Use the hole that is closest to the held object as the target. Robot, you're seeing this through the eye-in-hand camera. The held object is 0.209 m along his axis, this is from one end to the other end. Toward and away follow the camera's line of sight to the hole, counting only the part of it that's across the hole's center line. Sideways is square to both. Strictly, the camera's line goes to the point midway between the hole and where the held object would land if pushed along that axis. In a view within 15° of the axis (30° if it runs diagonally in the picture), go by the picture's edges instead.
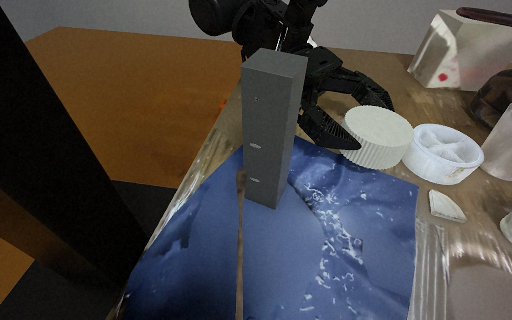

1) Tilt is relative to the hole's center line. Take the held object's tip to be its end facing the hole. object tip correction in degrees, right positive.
24.7

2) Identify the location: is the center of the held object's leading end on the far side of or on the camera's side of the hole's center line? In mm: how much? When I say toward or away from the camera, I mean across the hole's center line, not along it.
far side, 2 mm

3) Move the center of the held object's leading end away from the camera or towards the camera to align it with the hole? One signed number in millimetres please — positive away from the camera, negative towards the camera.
-2

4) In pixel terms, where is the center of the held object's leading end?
(241,167)

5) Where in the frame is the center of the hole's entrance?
(255,145)

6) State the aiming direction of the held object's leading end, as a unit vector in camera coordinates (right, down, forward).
[-0.03, -0.73, 0.68]

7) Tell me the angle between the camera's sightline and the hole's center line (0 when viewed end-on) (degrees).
47.9°

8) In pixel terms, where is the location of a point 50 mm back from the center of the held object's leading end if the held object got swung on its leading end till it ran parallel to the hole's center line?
(212,210)

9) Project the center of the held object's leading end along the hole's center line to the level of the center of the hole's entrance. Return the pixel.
(255,147)
